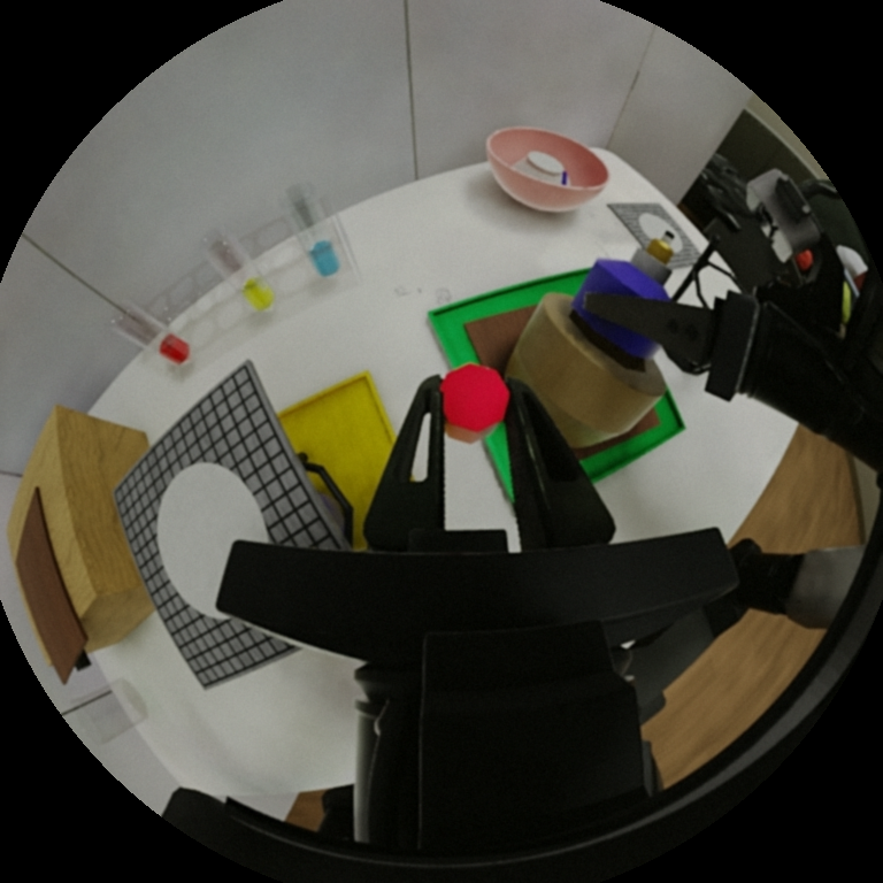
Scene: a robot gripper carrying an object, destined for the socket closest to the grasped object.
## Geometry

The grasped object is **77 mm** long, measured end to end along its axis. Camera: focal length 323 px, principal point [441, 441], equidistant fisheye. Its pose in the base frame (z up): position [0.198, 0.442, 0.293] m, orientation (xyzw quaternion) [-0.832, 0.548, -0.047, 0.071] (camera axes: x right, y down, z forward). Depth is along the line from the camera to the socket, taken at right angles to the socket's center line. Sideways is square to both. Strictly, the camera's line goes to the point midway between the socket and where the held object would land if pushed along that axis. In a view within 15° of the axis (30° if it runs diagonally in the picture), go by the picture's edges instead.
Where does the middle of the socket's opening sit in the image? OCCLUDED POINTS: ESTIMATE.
[609, 338]

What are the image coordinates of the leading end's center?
[612, 326]

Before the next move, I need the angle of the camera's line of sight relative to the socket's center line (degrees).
72.8°

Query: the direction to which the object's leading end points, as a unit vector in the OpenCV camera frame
[-0.28, 0.61, 0.74]

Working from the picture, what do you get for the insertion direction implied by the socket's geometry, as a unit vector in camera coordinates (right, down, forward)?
[-0.30, 0.58, 0.75]

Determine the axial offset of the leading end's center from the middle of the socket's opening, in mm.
10.6 mm

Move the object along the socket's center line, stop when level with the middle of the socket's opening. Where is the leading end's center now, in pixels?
[604, 337]

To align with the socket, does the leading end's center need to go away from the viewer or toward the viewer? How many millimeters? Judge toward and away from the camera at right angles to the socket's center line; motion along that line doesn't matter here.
Hard to tell from this view: probably between 6.0 mm away and 18.0 mm away. I'd look again from closer, or from another side.

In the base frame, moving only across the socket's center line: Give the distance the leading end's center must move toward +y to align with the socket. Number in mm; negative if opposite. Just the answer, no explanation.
-5.1

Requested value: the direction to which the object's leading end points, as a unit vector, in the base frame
[-0.54, 0.07, -0.84]

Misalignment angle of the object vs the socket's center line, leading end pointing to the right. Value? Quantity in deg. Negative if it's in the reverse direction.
1.9

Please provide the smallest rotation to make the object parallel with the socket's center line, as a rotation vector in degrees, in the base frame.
[1, -1, -1]
